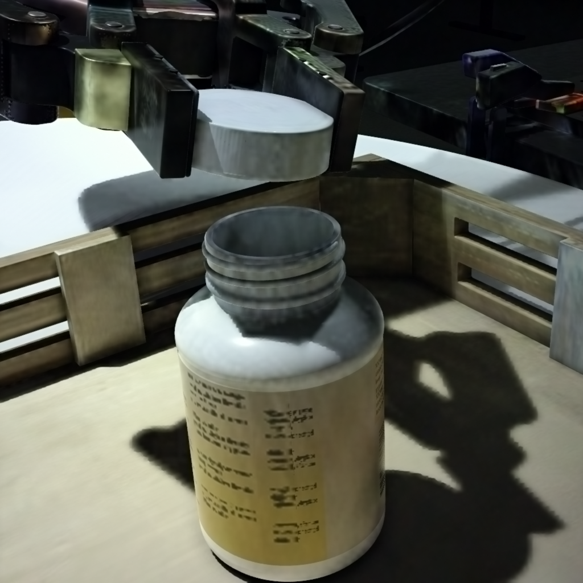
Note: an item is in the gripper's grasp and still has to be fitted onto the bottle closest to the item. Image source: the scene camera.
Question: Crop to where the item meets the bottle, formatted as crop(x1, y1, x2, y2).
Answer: crop(90, 20, 410, 340)
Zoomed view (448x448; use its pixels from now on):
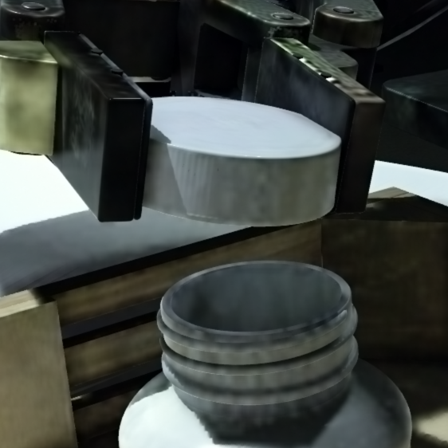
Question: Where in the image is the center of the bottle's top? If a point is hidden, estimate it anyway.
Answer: [256, 296]
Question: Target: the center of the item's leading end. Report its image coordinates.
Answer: [222, 189]
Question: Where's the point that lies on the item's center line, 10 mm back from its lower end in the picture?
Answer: [228, 133]
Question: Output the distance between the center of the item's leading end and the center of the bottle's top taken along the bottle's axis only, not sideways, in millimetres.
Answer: 19.7
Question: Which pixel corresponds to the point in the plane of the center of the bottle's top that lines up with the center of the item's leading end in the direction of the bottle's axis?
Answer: [230, 292]
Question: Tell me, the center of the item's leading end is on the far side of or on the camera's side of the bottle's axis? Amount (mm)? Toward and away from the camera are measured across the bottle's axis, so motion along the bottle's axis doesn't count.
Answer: 2.6 mm to the far side
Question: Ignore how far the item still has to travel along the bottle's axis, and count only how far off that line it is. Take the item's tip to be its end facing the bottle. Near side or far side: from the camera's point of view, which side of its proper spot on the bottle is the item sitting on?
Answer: Far side
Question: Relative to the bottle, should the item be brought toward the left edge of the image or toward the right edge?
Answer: It should be brought toward the right edge.
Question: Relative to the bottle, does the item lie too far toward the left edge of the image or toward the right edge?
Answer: It lies too far toward the left edge.
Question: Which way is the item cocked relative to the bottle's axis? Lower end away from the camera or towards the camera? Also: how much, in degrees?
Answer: 1.4° towards
